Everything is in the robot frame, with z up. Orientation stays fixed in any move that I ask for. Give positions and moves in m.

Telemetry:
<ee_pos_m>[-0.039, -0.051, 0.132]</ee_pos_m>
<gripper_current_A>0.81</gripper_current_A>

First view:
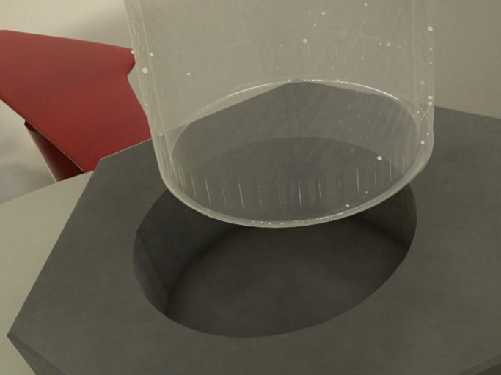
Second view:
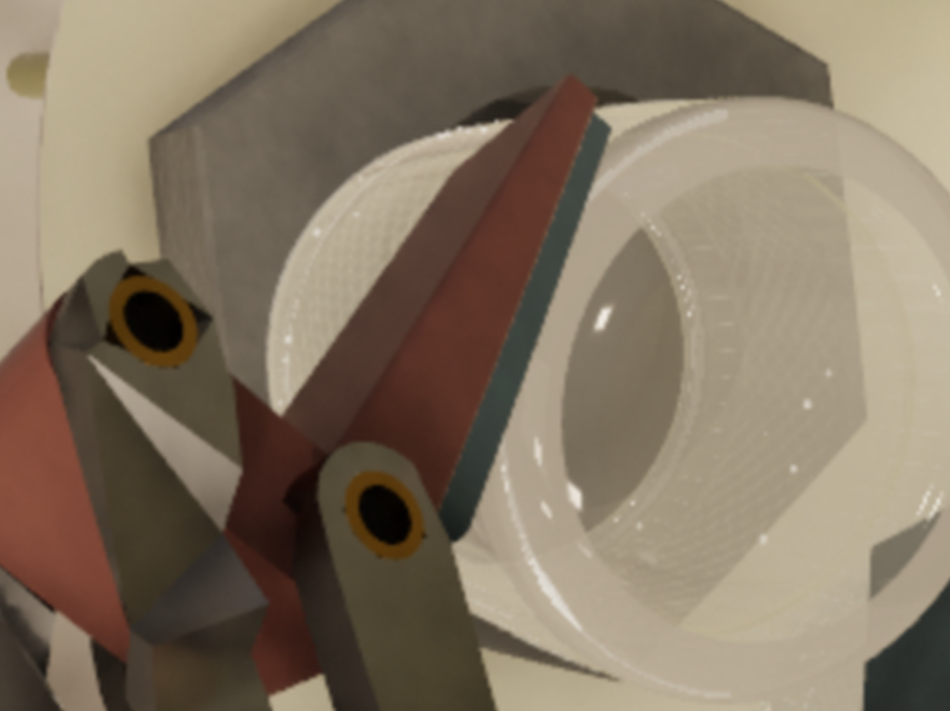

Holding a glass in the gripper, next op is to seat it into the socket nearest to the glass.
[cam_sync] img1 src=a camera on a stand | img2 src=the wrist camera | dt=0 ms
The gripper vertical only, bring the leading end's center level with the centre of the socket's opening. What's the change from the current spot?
[0.000, 0.000, -0.011]
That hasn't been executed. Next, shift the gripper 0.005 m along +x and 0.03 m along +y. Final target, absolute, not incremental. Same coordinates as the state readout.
[-0.034, -0.021, 0.132]
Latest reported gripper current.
0.81 A
